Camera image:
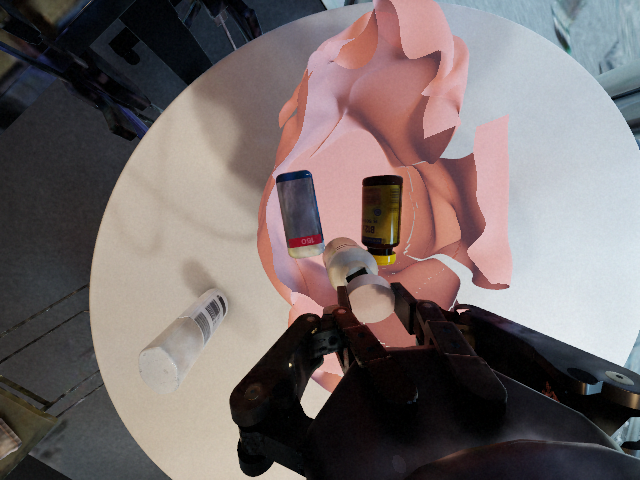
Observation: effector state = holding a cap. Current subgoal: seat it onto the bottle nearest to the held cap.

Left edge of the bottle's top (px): (344, 282)
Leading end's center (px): (367, 293)
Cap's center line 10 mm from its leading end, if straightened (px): (371, 299)
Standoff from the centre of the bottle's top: 26.4 mm
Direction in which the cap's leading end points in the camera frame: [0.03, -0.39, 0.92]
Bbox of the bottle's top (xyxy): [344, 266, 375, 296]
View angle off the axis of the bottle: 28 deg
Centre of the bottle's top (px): (359, 281)
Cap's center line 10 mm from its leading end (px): (369, 301)
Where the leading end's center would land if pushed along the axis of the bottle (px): (358, 281)

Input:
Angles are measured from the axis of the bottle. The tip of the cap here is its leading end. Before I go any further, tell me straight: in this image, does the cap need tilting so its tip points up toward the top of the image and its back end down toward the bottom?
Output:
No

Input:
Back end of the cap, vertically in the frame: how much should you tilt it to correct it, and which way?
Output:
12°, up
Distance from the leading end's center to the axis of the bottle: 1.0 mm
